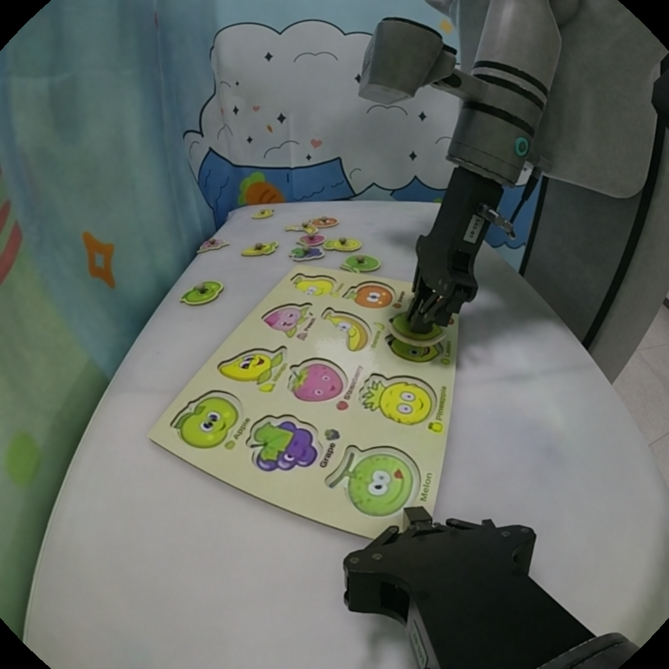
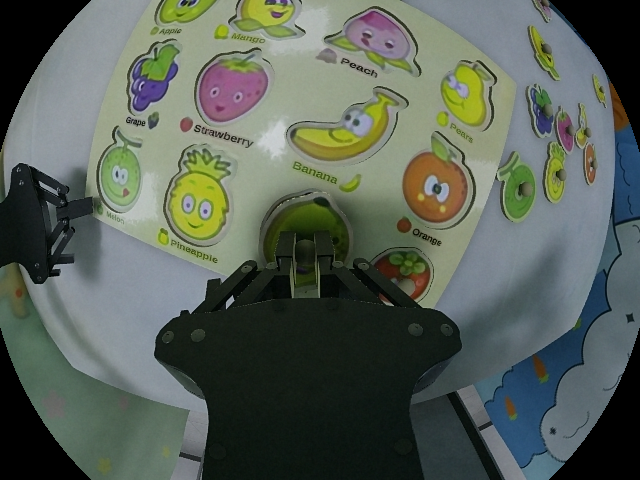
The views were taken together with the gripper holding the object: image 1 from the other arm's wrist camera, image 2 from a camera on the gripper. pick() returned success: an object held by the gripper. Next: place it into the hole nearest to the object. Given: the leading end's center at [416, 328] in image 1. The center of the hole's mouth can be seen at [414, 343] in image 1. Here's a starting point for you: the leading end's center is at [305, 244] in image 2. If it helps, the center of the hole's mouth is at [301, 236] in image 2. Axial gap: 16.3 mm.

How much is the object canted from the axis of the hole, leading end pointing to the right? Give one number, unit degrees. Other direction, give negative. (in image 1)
-1

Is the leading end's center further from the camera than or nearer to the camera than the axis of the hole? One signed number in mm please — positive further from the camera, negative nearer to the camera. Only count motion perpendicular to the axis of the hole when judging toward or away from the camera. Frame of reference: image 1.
3

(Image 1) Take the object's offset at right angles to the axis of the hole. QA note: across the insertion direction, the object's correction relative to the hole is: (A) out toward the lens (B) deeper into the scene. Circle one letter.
A

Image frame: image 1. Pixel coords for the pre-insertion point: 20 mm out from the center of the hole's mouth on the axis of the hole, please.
[417, 327]

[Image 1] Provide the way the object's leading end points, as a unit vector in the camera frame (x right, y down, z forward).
[0.00, 0.76, 0.65]

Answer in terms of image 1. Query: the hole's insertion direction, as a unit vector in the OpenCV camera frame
[0.03, 0.76, 0.65]

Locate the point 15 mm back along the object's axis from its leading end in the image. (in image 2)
[305, 255]

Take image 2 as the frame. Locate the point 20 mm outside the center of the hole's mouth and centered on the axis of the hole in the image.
[300, 248]

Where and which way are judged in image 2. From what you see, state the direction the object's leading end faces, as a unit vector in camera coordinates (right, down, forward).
[-0.06, -0.33, 0.94]

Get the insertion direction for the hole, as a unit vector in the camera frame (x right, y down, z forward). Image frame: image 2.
[-0.06, -0.30, 0.95]

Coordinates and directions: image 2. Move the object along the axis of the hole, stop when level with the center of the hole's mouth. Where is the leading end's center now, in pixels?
[306, 235]

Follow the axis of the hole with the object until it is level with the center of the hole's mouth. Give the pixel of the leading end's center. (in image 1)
[413, 341]
